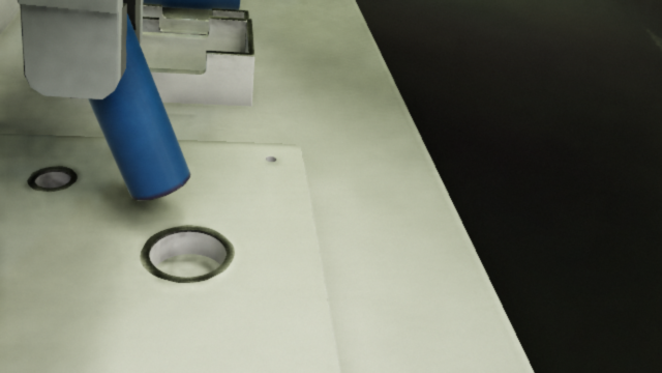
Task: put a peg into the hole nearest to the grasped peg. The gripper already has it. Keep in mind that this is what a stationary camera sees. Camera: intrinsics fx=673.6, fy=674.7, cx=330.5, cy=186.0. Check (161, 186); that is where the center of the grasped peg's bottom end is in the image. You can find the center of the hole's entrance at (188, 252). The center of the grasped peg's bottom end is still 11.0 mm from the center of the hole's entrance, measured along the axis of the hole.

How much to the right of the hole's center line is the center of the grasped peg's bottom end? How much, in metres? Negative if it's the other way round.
-0.0062

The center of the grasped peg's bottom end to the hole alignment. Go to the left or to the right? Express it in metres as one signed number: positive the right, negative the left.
0.0062

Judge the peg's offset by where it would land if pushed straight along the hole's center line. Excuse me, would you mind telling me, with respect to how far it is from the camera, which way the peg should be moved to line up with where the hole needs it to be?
Nearer the camera

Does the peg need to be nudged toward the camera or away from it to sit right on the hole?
Toward it

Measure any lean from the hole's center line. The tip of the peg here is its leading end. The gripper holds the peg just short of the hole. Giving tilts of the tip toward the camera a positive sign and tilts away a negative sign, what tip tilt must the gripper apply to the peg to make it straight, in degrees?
-11°

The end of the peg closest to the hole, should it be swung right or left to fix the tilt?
It should be swung left.

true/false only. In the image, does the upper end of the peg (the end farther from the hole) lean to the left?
true
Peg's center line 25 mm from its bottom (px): (122, 93)
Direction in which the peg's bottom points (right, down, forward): [0.26, 0.87, 0.42]
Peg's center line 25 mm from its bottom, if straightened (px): (159, 95)
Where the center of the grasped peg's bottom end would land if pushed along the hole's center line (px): (162, 221)
